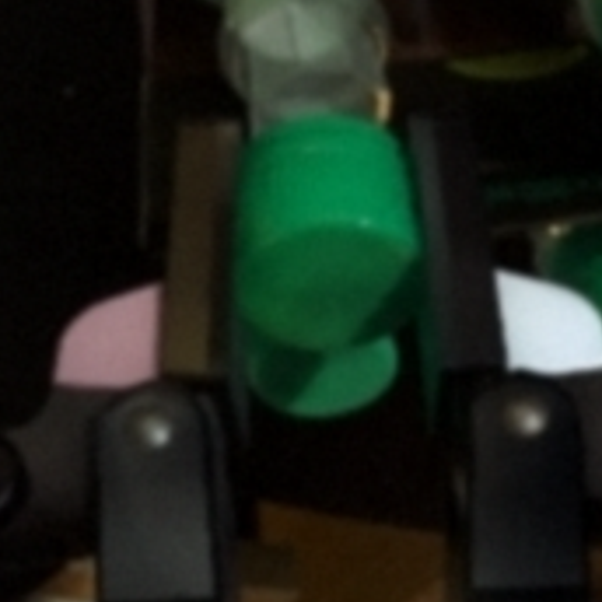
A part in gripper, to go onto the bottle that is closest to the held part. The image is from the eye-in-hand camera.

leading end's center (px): (322, 184)
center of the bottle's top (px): (320, 119)
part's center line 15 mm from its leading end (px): (327, 264)
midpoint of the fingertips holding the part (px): (324, 160)
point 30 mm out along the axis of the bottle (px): (352, 270)
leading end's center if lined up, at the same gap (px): (330, 166)
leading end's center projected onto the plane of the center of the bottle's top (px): (313, 136)
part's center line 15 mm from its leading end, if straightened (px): (338, 262)
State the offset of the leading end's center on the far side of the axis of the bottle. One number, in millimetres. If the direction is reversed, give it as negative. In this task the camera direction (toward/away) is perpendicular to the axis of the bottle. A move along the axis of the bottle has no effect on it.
2.9
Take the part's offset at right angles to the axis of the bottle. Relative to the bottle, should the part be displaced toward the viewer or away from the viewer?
Toward the viewer
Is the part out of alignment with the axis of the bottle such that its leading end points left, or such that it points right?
right
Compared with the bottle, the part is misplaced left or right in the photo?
Left
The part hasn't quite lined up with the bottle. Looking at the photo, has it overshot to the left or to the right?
It has overshot to the left.
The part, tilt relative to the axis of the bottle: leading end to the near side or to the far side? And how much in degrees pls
near side, 0.1°
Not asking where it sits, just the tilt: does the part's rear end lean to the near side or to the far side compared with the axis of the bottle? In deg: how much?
far side, 0.1°
